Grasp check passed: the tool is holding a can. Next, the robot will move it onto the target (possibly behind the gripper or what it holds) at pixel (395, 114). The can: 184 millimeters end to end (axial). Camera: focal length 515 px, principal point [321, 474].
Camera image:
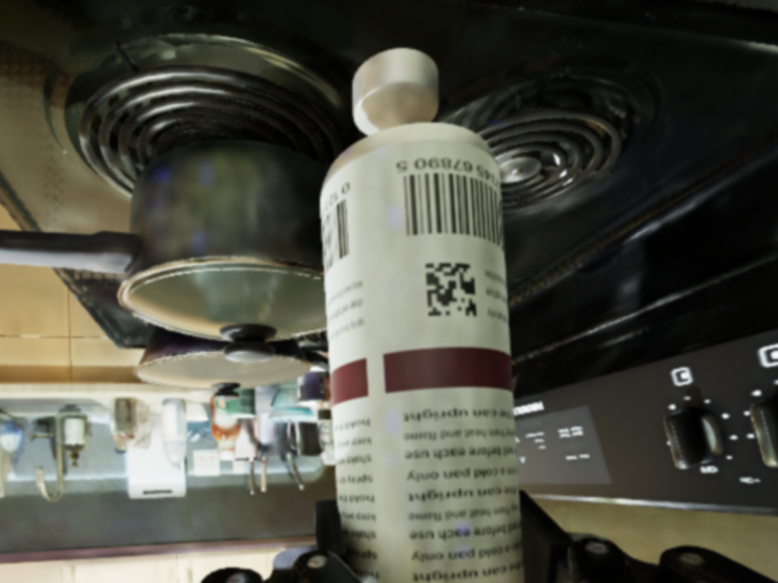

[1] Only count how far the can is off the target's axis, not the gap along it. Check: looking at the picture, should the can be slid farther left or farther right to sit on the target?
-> Farther left
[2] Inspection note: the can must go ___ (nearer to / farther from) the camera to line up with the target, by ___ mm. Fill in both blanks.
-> Farther from, 1.9 mm
